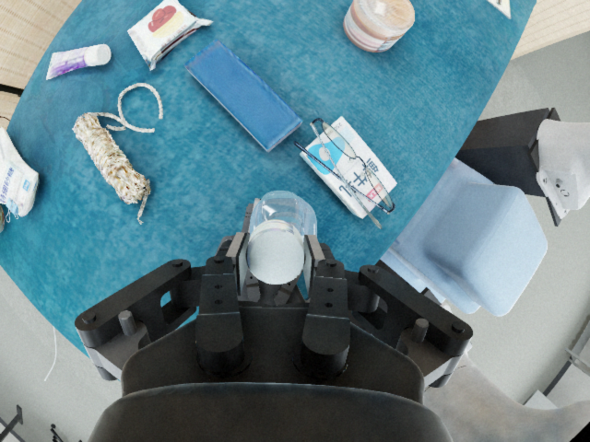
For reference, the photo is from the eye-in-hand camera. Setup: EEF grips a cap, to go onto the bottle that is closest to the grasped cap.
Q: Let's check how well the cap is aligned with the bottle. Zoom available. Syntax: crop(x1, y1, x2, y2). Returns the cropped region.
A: crop(230, 200, 330, 300)
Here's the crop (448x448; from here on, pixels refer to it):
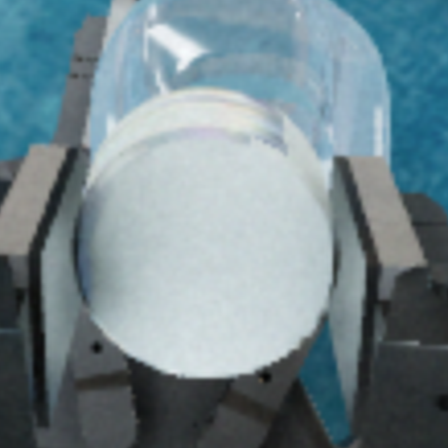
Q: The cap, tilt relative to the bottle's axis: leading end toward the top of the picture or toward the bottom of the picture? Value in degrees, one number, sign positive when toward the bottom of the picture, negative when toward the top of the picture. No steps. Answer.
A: -7.6
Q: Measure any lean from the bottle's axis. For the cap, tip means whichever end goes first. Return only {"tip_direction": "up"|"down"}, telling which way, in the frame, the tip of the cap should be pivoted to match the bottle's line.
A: {"tip_direction": "down"}
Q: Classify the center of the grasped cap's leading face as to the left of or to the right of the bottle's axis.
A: Left
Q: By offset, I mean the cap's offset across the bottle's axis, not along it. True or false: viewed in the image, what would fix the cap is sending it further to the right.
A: True
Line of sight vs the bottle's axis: 14.7 degrees
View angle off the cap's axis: 23.0 degrees
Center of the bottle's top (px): [247, 190]
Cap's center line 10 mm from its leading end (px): [206, 236]
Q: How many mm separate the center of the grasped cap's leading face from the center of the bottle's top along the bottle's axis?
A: Hard to tell when looking along the axis: about 0 to 16 mm. A look from the side would settle it.
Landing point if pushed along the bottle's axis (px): [207, 202]
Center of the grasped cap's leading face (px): [207, 206]
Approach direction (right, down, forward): [-0.07, -0.17, 0.98]
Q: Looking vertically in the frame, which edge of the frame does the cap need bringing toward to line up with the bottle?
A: The top edge
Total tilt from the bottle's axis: 7.6 degrees
